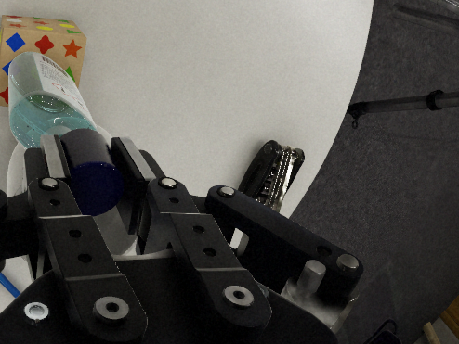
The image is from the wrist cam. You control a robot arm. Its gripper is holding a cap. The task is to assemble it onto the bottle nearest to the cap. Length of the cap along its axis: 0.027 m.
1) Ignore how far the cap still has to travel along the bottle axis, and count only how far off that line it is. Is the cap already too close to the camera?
Yes
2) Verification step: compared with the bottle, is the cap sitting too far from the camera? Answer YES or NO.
NO
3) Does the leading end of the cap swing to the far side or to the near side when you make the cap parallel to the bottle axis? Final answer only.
Far side
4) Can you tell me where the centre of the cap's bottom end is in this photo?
(80, 153)
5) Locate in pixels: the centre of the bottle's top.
(58, 141)
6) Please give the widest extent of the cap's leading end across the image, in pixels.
58 px
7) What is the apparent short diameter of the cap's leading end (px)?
49 px
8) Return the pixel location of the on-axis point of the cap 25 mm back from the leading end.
(91, 189)
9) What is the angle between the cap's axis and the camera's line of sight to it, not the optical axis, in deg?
33°
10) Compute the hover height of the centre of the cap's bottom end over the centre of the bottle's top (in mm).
19.1 mm
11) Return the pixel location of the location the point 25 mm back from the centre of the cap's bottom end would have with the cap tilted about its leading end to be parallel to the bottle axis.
(91, 185)
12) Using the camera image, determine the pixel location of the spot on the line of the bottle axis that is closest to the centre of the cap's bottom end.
(64, 161)
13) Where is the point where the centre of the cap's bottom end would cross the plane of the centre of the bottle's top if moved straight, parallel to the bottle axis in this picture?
(73, 134)
